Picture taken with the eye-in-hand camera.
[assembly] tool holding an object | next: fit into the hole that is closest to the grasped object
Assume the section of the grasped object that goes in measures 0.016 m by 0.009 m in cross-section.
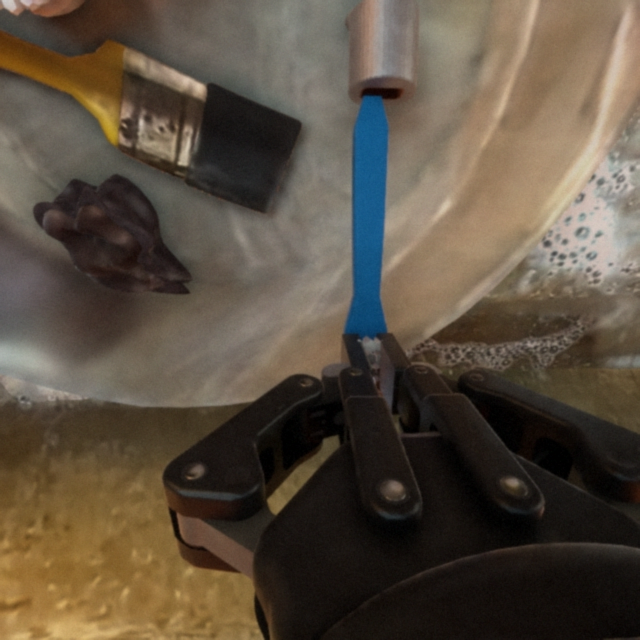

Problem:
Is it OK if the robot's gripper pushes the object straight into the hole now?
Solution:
No. Shift the object 5 mm to the right and 2 mm further from the camera. Then slide it straight in.
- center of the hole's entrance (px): (381, 93)
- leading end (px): (371, 98)
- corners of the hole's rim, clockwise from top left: (364, 87), (404, 88), (398, 99), (360, 98)
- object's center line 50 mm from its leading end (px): (368, 214)
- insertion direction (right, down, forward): [0.01, -0.99, -0.17]
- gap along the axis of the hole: 3 mm
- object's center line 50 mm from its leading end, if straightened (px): (368, 214)
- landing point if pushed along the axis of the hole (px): (371, 92)
